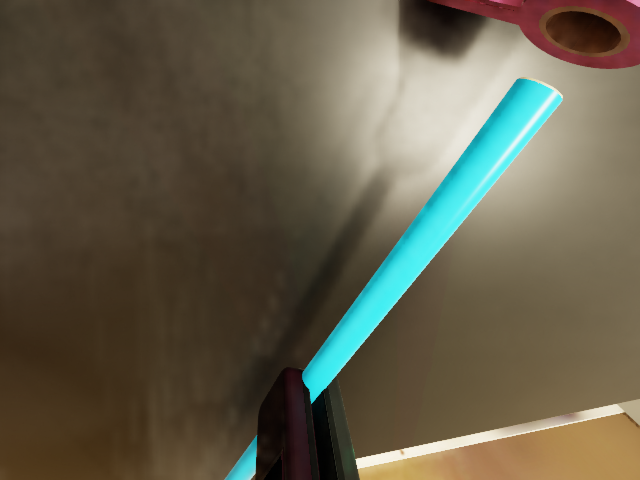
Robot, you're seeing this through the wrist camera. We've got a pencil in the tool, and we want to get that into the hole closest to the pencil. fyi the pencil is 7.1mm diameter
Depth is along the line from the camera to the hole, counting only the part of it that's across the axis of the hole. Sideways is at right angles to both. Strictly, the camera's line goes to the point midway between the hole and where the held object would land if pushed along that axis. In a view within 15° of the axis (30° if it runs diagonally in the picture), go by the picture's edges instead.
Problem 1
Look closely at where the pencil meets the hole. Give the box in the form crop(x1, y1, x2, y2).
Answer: crop(360, 0, 640, 280)
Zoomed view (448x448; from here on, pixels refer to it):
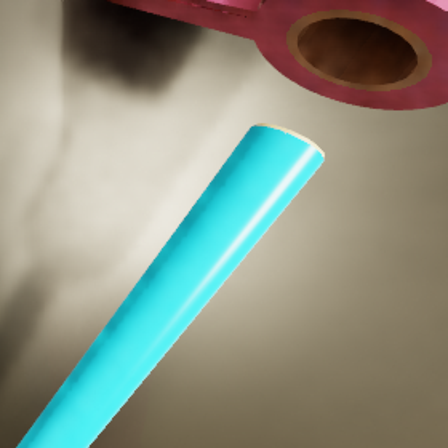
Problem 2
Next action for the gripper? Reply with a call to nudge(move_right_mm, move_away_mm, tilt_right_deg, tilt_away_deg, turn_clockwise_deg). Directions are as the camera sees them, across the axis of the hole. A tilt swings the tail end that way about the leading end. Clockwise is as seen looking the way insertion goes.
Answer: nudge(0.0, 1.9, 1, -4, 0)
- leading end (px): [288, 140]
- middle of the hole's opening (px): [353, 53]
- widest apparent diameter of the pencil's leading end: 82 px
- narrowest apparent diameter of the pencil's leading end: 24 px
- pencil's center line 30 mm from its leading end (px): [97, 387]
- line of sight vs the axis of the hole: 65 degrees
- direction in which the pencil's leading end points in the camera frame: [0.45, -0.78, -0.43]
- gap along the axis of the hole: 9 mm
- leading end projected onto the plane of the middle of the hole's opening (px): [361, 42]
